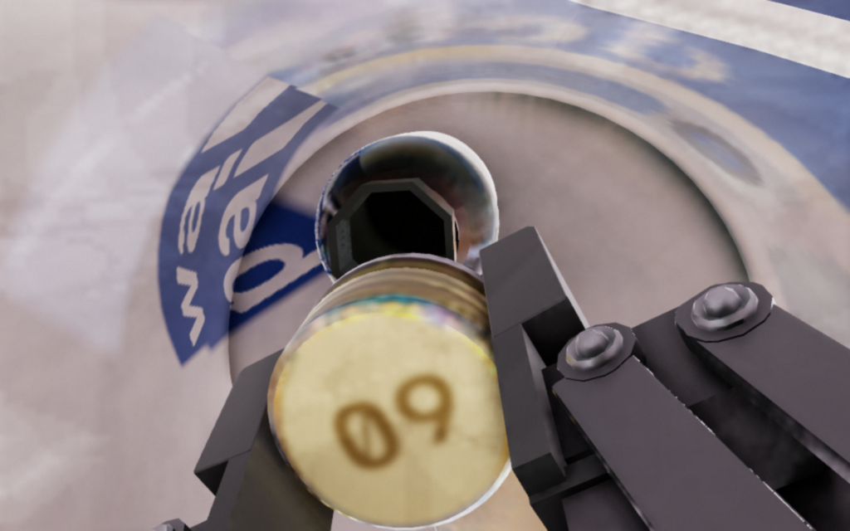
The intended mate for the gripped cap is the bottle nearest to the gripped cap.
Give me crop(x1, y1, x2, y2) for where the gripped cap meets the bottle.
crop(140, 40, 620, 520)
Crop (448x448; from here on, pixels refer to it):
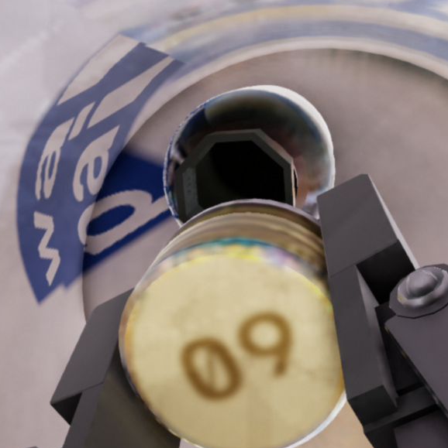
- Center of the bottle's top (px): (234, 192)
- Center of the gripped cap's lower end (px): (254, 293)
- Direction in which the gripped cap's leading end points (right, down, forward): [0.09, -0.28, 0.95]
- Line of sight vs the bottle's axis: 10.6°
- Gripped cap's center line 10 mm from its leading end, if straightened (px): (247, 317)
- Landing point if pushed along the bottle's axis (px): (269, 243)
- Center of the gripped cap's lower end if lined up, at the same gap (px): (207, 225)

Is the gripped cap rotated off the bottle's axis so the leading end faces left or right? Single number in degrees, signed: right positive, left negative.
1.5

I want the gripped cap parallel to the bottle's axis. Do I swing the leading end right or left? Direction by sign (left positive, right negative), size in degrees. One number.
1.5

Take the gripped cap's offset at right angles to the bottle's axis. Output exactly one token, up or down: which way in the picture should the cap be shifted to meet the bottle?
up

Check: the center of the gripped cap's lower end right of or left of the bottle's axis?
Right

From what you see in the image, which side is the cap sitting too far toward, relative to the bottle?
The right

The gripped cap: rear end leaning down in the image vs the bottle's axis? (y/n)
Yes

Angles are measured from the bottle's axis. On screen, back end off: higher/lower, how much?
Lower, 6.7°
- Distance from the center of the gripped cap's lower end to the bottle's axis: 1.1 cm
